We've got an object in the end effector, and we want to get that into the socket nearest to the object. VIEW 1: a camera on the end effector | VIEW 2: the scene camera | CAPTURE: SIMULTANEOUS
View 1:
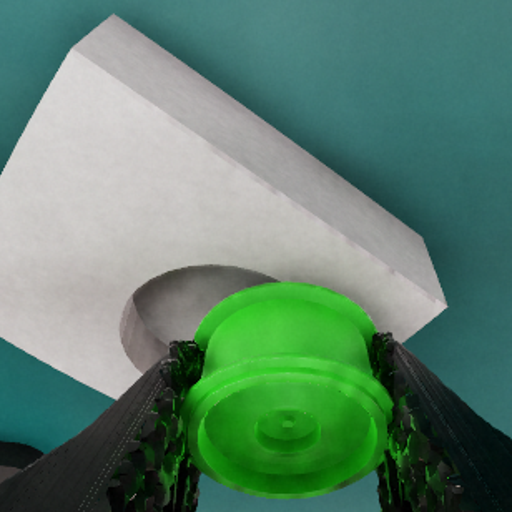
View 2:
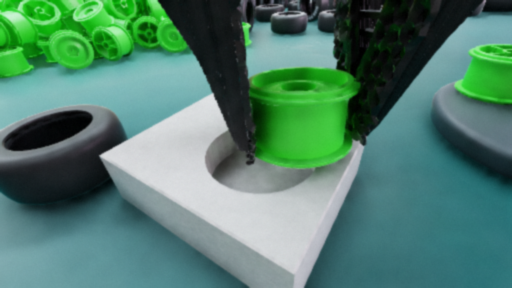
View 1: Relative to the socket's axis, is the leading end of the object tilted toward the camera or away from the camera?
Away
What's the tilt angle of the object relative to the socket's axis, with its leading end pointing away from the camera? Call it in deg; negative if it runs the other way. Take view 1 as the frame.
7
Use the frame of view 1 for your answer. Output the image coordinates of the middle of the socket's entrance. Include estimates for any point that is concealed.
(219, 344)
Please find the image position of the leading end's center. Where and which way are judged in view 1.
(286, 354)
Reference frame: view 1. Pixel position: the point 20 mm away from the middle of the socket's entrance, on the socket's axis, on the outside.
(211, 432)
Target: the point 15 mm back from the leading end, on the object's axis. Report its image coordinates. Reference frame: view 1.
(287, 413)
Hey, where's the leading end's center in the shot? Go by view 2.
(297, 142)
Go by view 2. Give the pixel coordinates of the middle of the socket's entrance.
(261, 151)
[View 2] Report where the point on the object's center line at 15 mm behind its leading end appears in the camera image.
(298, 100)
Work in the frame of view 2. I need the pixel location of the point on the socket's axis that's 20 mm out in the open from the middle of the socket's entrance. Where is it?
(258, 97)
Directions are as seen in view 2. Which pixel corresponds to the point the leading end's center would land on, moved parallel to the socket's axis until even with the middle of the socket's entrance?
(296, 148)
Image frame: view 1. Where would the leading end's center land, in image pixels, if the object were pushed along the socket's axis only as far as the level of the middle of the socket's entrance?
(286, 345)
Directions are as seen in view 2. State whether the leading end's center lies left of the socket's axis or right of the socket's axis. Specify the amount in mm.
12.2 mm right
